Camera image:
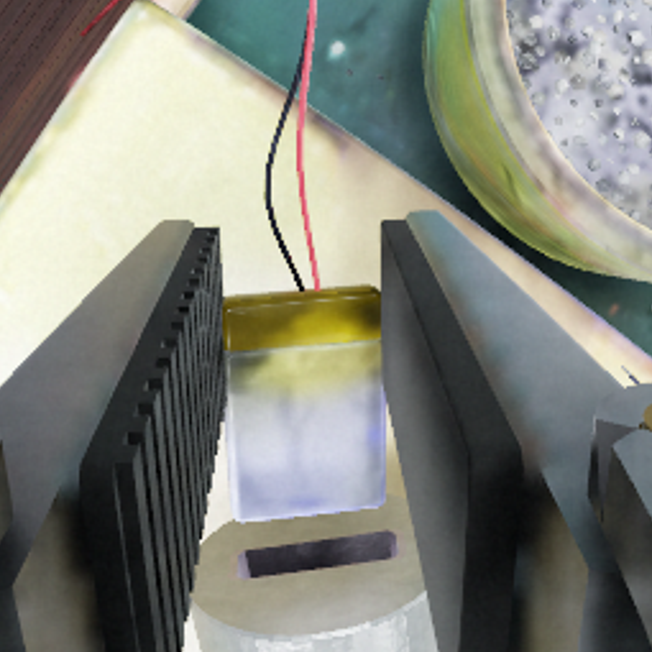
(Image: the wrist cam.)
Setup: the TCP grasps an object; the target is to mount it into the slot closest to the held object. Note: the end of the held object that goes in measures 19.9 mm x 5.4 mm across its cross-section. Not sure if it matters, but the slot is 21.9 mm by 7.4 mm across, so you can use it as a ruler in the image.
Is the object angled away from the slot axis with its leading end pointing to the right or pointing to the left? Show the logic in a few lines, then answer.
Leading end at [307, 507]
50 mm back along its center line: [295, 115]
If it were straight, that would be at [241, 120]
The difference has a component of 54.1 px to the right
At about 8.82 px/mm, that's 54.1 / 8.82 = 6.1 mm
Its rear end leans asin(6.1 / 50) = 7° that way, so its leading end points to the left
Answer: Left
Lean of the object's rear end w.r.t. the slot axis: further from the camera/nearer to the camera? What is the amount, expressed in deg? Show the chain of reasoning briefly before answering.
If it were straight, the object would be seen about 61° from end-on
It's seen about 61° from end-on
Its rear end leans 61 - 61 = 0°
Answer: 0 degrees
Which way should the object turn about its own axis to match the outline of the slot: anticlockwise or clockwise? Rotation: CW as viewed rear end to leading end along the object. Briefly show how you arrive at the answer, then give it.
Across its leading end, its midline runs from [231, 516] to [381, 499]
Matched to the slot, that would run from [231, 510] to [383, 505]
So it's rolled about 9° anticlockwise
Answer: Clockwise
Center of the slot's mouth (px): [316, 554]
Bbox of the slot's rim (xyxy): [236, 529, 400, 580]
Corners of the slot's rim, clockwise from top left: [238, 551], [394, 529], [400, 557], [236, 580]
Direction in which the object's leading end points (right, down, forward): [0.04, 0.94, 0.34]
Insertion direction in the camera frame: [0.16, 0.93, 0.33]
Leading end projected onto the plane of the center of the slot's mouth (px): [316, 560]
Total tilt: 7 degrees
